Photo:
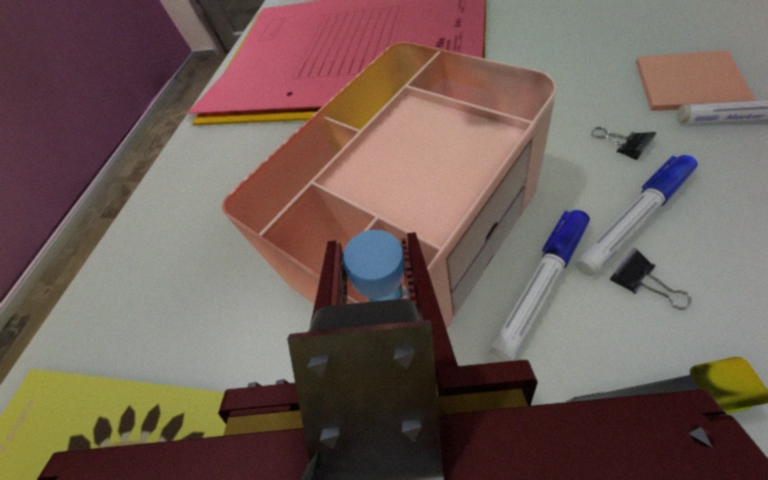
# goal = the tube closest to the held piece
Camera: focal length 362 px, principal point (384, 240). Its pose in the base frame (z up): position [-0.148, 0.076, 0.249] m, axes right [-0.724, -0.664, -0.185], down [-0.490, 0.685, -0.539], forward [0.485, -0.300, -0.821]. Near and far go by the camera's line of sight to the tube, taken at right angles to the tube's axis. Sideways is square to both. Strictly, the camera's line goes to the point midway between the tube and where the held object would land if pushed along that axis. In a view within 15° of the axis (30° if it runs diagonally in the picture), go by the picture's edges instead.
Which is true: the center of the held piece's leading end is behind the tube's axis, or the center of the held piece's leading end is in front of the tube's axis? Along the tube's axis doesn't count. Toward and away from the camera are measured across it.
in front
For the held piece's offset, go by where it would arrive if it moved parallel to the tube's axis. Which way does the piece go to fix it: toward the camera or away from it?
Away from the camera, 2.8 mm.
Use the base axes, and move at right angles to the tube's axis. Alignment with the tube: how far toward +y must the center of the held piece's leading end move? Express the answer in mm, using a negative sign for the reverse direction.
-1.8
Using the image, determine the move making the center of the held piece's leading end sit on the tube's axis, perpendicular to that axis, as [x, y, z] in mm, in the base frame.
[2.3, -1.8, 0.0]
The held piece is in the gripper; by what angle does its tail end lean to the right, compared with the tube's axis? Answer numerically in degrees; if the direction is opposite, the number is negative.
7
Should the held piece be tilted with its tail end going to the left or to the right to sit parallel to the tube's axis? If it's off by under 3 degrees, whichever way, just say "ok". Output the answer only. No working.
left
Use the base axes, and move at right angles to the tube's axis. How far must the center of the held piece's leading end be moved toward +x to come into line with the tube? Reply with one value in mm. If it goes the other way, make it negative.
2.3
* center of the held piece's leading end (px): (376, 276)
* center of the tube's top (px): (385, 292)
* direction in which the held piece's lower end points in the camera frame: [0.06, 0.57, 0.82]
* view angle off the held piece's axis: 29 degrees
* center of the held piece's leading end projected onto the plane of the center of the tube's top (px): (385, 296)
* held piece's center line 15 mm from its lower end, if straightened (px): (370, 261)
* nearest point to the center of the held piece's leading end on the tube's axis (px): (375, 271)
